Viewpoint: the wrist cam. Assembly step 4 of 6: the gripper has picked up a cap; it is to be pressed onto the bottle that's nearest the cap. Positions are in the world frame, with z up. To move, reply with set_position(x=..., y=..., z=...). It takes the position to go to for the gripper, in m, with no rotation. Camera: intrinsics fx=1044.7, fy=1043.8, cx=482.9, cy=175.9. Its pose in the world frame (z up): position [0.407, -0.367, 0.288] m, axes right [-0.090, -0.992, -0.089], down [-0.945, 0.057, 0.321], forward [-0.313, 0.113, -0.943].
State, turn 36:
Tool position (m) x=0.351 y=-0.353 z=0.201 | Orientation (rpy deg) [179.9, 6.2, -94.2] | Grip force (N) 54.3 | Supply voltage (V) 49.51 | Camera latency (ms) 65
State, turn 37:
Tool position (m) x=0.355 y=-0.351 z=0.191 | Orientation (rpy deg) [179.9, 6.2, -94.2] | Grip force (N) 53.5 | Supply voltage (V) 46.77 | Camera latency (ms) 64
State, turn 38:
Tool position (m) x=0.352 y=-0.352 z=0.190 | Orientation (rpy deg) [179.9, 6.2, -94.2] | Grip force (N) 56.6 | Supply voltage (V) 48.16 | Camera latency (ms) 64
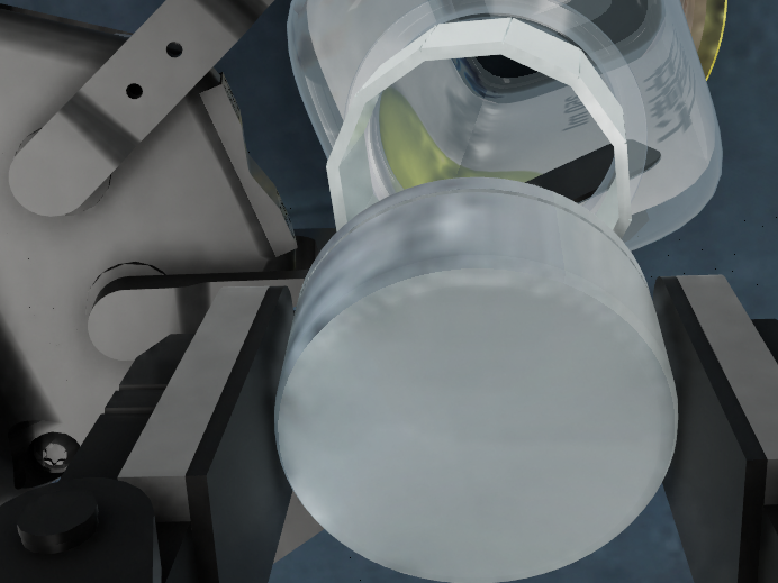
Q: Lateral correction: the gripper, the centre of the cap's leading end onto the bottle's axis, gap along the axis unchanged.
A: set_position(x=0.368, y=-0.353, z=0.190)
